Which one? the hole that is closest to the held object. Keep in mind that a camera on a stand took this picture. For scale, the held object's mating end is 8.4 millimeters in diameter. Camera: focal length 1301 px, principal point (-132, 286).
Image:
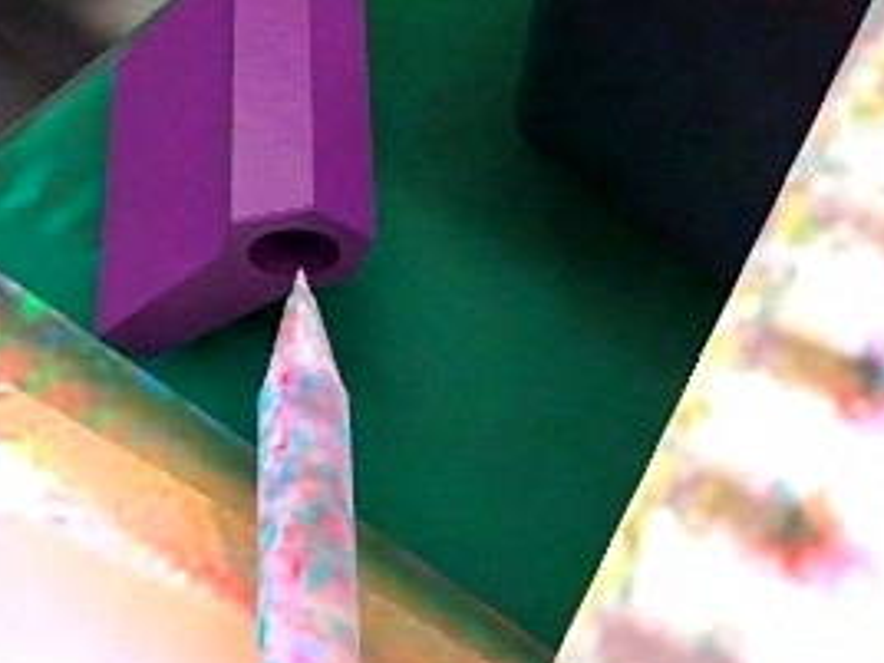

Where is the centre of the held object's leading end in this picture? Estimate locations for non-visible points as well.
(300, 271)
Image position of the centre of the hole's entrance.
(293, 253)
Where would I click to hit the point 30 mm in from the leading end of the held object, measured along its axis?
(307, 527)
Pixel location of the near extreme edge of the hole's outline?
(293, 228)
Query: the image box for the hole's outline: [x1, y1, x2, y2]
[247, 229, 340, 276]
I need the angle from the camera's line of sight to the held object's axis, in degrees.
52°
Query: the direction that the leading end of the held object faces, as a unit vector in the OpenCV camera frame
[0.17, -0.79, 0.58]
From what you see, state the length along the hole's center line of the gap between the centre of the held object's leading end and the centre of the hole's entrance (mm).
3 mm
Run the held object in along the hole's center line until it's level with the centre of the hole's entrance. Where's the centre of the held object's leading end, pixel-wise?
(300, 251)
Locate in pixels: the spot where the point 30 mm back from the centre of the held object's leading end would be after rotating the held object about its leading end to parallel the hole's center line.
(305, 541)
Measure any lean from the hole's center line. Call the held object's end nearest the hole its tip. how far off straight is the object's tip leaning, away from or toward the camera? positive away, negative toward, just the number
+6°
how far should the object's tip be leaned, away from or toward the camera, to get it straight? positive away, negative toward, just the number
-6°
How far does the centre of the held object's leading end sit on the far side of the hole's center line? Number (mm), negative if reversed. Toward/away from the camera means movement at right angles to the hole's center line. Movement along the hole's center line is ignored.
0
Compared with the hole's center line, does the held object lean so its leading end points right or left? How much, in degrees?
0°
